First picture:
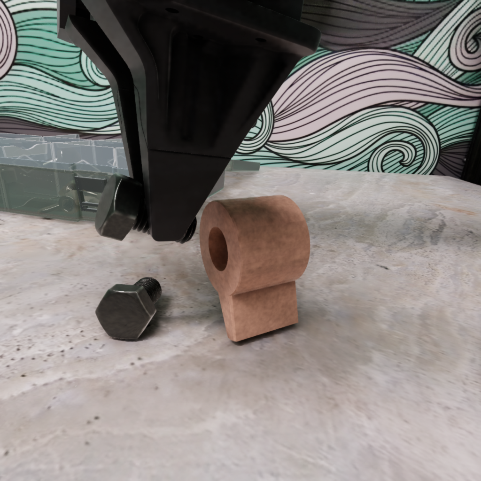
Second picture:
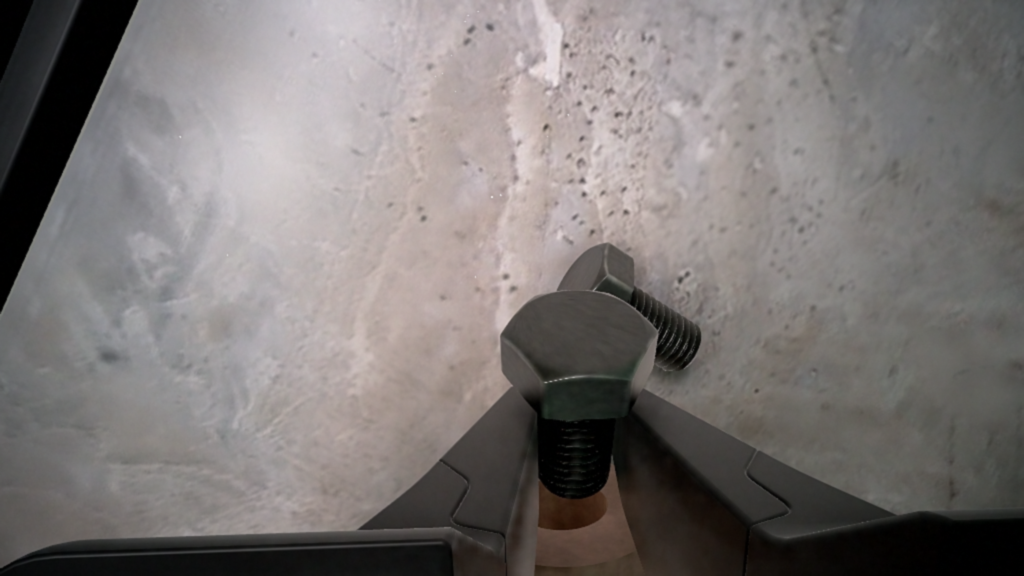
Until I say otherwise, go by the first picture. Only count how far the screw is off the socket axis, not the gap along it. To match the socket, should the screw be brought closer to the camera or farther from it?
Farther

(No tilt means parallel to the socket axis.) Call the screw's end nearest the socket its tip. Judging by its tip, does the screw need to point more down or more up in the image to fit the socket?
up

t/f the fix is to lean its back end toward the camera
false

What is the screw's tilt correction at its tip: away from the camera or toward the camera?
The tip needs 9° toward the camera.

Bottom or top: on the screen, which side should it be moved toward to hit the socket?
bottom

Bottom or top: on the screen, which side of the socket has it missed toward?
top

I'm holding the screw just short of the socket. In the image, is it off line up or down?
up
